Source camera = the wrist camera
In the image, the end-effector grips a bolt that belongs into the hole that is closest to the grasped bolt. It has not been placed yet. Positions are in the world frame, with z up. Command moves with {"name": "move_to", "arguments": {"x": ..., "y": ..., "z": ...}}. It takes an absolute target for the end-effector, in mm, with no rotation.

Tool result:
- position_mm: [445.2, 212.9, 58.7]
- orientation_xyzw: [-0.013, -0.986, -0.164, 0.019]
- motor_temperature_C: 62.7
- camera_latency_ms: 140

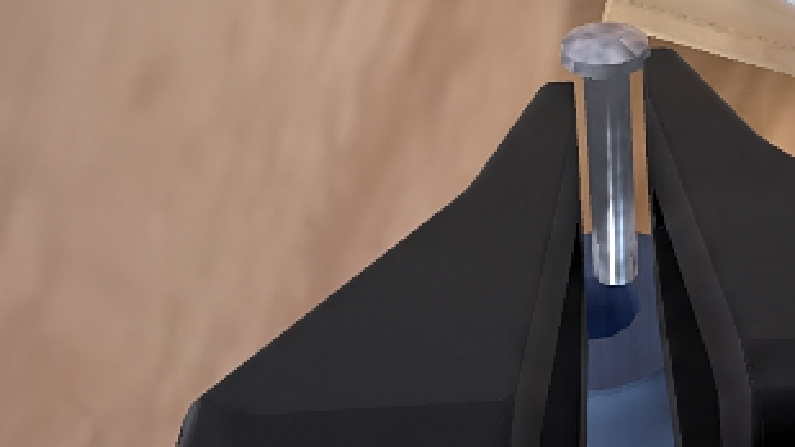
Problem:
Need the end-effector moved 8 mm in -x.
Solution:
{"name": "move_to", "arguments": {"x": 437.2, "y": 212.9, "z": 58.7}}
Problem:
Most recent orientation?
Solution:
[-0.013, -0.986, -0.164, 0.019]
